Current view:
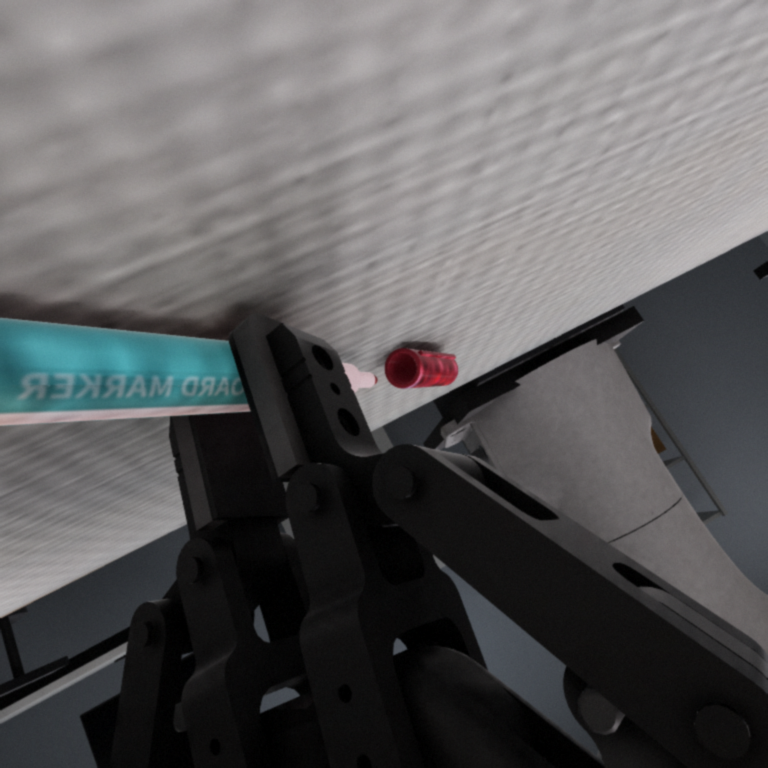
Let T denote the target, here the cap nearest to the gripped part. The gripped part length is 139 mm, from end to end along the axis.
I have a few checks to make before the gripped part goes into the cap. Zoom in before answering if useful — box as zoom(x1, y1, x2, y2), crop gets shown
zoom(320, 320, 430, 430)
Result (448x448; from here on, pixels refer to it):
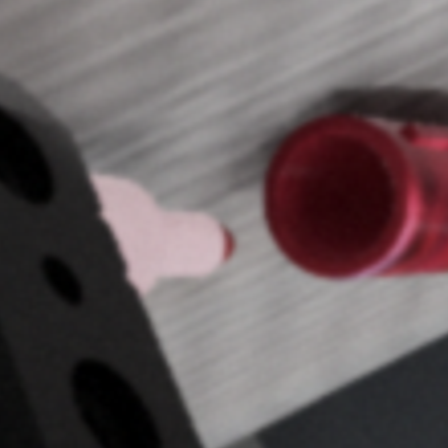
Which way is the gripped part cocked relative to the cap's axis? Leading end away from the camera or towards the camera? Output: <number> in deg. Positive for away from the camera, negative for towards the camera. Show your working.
If it were straight, the gripped part would be seen about 27° from end-on
It's seen about 28° from end-on
Its tail end leans 28 - 27 = 1° away from the camera, so its leading end points towards the camera
Final answer: -1
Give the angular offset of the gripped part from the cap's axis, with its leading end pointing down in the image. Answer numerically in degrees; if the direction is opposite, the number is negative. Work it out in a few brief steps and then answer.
Leading end at (225, 244)
10 mm back along its center line: (167, 243)
If it were straight, that would be at (167, 245)
The difference has a component of 1.4 px up in the image
At about 12.44 px/mm, that's 1.4 / 12.44 = 0.1 mm
Its tail end leans asin(0.1 / 10) = 1° that way, so its leading end points down in the image
Final answer: +1
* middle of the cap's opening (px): (334, 196)
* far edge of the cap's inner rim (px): (279, 196)
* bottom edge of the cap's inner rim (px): (333, 258)
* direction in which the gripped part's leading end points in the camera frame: [0.45, 0.00, 0.89]
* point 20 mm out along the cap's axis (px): (237, 192)
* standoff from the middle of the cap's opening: 22.7 mm
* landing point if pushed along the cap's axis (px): (336, 244)
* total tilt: 1 degree
